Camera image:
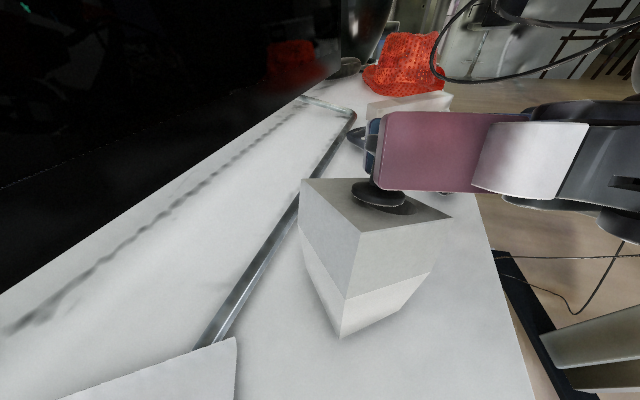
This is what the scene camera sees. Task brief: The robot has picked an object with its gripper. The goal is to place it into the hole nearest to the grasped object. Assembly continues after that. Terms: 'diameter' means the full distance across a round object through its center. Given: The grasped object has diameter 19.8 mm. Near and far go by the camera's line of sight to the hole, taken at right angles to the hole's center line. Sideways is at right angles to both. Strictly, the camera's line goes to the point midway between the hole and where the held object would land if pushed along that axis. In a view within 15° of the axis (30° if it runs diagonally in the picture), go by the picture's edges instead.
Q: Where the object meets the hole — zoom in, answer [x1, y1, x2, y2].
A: [280, 90, 440, 250]
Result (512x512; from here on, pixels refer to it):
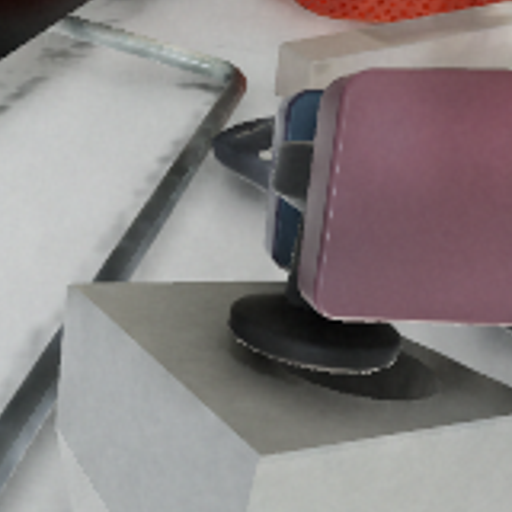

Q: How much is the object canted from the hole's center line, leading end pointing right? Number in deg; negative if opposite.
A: +0.7

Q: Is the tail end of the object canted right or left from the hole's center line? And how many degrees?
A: 0.7° left

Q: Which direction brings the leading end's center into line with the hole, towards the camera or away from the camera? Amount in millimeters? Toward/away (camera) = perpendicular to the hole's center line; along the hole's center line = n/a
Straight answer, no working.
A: 4.2 mm away

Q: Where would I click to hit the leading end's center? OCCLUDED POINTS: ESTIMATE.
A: (308, 341)

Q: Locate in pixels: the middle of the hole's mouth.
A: (348, 360)

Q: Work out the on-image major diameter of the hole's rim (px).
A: 183

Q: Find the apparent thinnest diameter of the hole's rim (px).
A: 57

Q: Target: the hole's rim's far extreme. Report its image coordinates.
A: (352, 335)

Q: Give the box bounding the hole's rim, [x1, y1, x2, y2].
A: [262, 329, 440, 400]

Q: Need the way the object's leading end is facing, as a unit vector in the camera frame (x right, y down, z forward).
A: [-0.11, 0.92, 0.37]

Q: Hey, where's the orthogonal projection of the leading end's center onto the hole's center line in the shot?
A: (353, 340)

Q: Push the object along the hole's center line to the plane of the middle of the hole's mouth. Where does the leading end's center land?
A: (303, 361)

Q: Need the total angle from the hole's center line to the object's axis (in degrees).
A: 0.8
